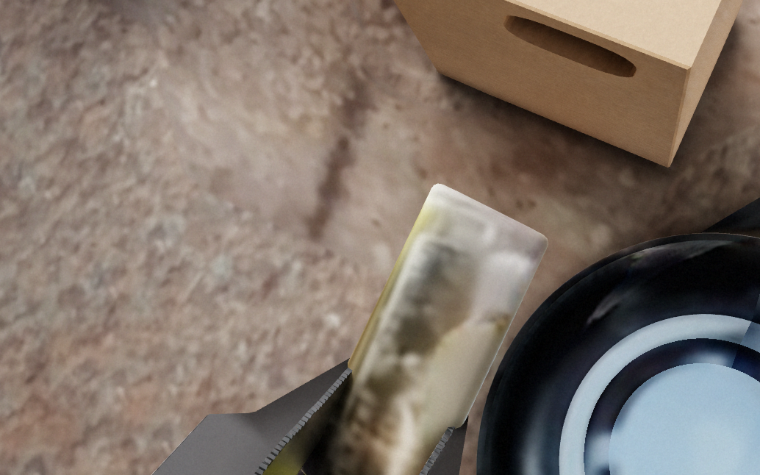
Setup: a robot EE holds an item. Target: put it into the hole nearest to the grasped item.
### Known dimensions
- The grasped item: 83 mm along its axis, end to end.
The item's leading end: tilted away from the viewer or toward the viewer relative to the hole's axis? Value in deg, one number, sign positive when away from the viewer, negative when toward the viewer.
-4
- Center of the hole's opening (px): [567, 46]
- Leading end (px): [492, 207]
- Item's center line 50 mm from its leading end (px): [378, 455]
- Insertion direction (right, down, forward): [0.42, -0.90, 0.12]
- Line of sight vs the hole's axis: 73°
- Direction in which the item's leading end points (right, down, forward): [0.42, -0.91, 0.05]
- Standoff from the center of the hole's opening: 33.8 mm
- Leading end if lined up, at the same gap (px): [493, 207]
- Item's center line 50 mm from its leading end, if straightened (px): [375, 458]
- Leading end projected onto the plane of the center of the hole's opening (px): [567, 47]
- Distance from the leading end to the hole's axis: 0.4 mm
